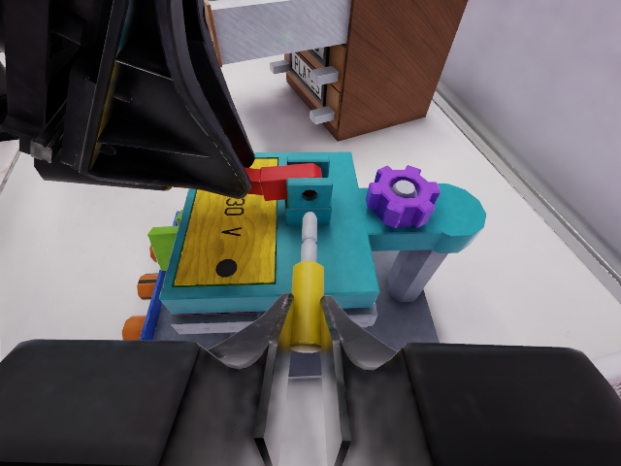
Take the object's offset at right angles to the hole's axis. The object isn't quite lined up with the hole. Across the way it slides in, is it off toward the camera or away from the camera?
toward
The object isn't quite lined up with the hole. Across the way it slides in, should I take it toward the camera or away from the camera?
away
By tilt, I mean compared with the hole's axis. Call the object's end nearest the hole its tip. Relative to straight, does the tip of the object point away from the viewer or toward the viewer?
toward
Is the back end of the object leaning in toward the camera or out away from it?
away
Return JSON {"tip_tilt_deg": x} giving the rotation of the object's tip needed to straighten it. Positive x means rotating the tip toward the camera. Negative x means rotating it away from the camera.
{"tip_tilt_deg": -3}
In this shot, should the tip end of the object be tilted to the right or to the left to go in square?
It should be tilted to the left.
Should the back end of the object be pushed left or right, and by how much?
Right, 3°
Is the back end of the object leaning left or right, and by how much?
Left, 3°
